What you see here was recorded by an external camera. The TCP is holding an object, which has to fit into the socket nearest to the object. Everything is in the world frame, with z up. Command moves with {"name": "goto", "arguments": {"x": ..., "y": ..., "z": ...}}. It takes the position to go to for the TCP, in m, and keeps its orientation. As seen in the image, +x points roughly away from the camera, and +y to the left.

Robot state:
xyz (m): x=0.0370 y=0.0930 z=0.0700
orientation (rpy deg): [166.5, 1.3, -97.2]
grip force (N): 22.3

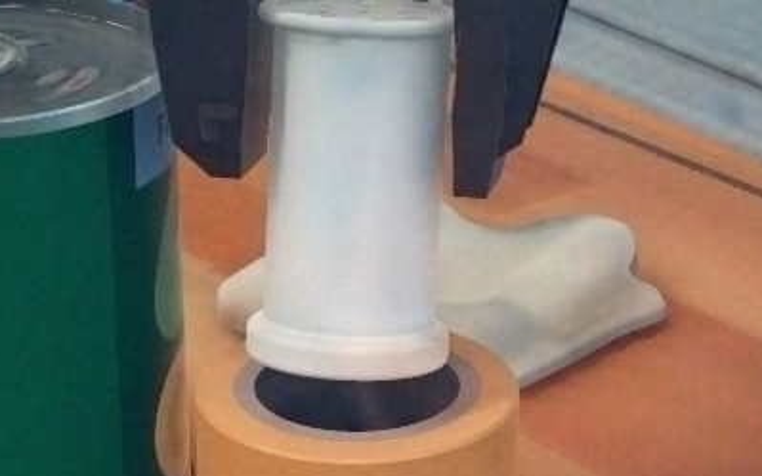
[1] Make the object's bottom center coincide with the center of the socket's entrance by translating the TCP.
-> {"name": "goto", "arguments": {"x": 0.0389, "y": 0.0915, "z": 0.0645}}
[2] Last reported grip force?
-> 22.3 N
